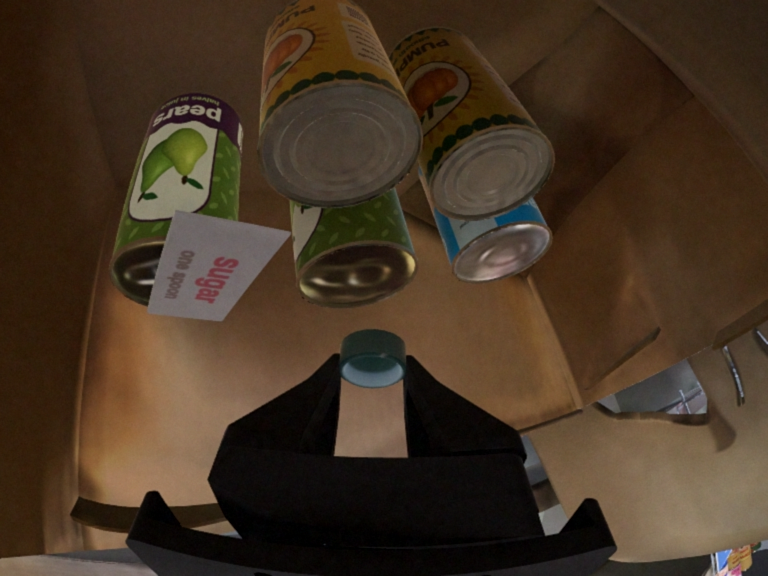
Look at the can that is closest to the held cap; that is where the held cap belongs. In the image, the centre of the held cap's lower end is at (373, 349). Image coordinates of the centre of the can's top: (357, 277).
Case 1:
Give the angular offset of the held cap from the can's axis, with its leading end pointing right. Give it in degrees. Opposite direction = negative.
10.5

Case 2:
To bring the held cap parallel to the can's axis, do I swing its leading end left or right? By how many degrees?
left, 10.5 degrees

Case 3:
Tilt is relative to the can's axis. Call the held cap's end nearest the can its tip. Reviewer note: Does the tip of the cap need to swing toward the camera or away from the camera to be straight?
The tip needs to swing 17.0° toward the camera.

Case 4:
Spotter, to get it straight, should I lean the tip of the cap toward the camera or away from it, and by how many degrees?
Toward the camera, 17.0°
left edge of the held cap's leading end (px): (340, 350)
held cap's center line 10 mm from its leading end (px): (372, 369)
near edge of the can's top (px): (351, 244)
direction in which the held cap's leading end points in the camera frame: [0.00, -0.72, 0.69]
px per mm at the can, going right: 2.2
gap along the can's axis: 35 mm
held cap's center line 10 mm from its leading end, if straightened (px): (377, 371)
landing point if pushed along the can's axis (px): (358, 277)
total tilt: 19.9 degrees
